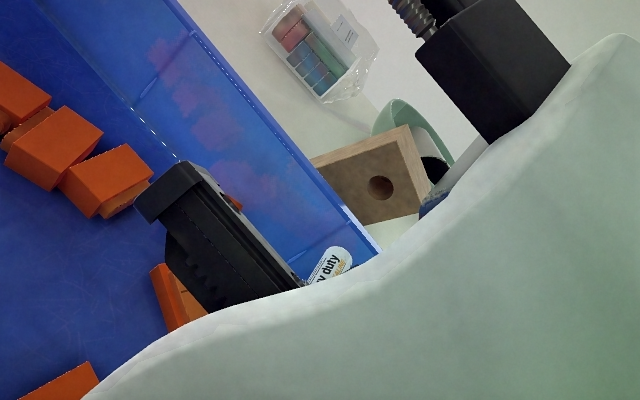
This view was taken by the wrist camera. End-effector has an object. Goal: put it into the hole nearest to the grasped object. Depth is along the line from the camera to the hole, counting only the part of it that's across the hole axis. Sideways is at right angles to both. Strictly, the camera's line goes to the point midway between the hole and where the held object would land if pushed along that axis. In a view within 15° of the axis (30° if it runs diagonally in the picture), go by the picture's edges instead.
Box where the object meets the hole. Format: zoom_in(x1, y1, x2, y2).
zoom_in(290, 130, 460, 300)
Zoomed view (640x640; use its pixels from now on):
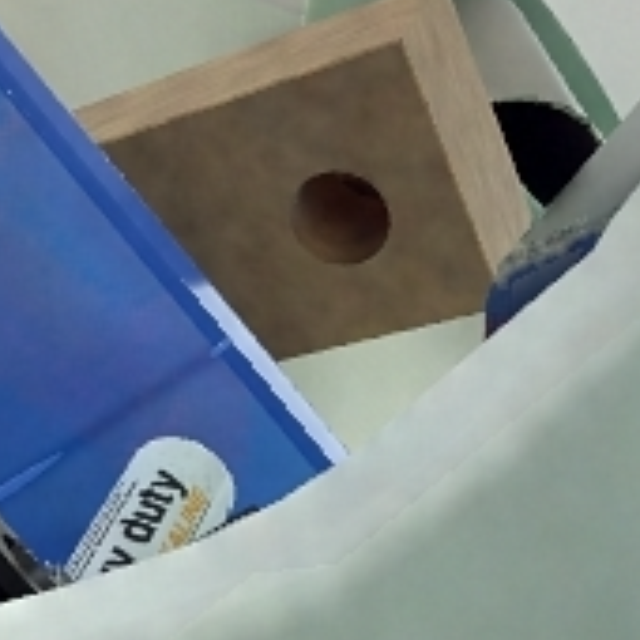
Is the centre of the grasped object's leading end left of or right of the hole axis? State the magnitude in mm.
0.3 mm left
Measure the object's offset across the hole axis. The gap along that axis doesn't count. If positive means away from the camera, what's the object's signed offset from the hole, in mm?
+8.3 mm
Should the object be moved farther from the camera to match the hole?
No
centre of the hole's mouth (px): [339, 218]
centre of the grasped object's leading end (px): [184, 480]
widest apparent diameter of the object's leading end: 110 px
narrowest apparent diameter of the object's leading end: 81 px
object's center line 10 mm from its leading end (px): [157, 528]
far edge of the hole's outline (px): [316, 257]
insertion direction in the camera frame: [0.36, -0.41, 0.84]
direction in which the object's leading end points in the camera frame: [0.37, -0.47, 0.80]
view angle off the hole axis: 26°
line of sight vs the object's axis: 42°
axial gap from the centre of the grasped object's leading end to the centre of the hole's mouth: 70.2 mm
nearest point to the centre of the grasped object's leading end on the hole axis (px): [212, 436]
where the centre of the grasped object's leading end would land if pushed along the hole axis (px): [315, 256]
